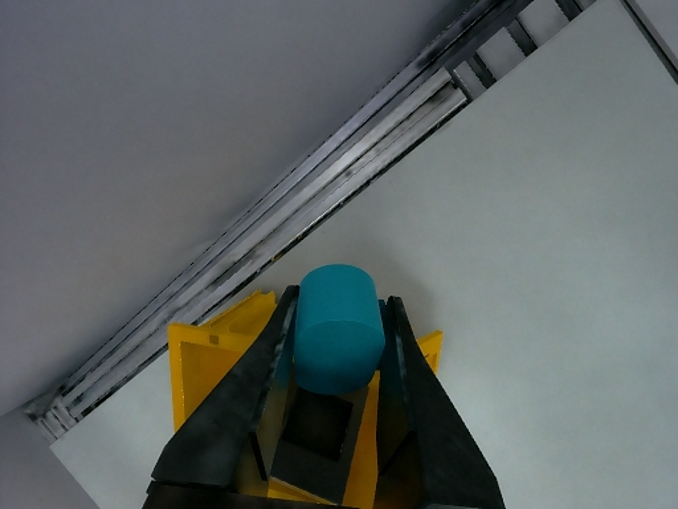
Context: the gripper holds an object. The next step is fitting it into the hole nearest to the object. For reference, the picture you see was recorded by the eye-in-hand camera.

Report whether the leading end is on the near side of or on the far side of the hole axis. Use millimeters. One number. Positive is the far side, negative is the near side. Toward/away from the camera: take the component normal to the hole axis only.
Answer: 10.0
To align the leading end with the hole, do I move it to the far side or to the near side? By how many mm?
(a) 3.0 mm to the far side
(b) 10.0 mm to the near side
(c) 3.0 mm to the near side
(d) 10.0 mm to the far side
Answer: b
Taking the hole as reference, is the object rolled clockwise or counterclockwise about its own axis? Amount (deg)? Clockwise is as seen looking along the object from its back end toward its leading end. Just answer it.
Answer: Counterclockwise, 19.5°
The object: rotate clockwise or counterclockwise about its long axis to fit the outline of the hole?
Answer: Clockwise
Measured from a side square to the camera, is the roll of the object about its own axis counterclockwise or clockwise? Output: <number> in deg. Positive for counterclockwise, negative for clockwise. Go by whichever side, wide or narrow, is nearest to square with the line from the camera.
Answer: 9.7
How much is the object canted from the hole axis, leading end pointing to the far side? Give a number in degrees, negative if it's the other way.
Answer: -4.4
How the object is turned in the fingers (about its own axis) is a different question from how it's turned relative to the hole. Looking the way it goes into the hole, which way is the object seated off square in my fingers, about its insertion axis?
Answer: Counterclockwise
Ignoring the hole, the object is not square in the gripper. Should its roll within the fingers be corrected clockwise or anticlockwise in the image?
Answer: Clockwise
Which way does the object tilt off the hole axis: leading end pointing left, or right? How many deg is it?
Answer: Left, 0.6°
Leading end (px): (330,366)
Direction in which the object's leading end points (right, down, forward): [-0.10, 0.76, 0.64]
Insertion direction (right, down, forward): [-0.09, 0.71, 0.70]
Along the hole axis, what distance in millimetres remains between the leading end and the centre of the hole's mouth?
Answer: Hard to tell at this size: about 55 to 79 mm. A closer look would settle it.
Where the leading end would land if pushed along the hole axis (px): (324,405)
